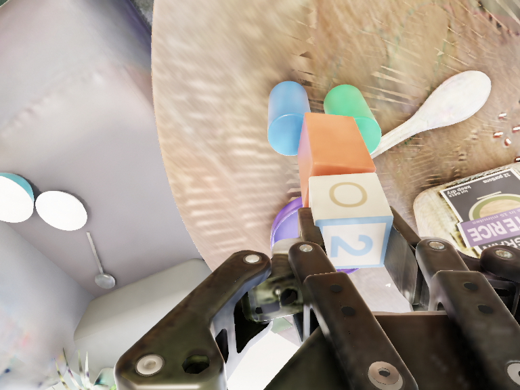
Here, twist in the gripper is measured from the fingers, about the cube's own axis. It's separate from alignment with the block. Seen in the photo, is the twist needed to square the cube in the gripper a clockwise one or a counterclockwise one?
It's a clockwise twist.
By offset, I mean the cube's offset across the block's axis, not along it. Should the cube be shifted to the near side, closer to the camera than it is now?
Yes
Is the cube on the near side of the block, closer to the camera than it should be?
No
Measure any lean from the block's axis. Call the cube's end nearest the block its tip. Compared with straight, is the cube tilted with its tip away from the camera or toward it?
It's tilted with its tip toward the camera.
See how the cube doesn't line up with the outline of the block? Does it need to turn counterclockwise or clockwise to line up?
clockwise
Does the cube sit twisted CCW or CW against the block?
It sits twisted 11° CCW.
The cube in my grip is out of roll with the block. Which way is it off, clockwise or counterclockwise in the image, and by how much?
Counterclockwise, by 11°.
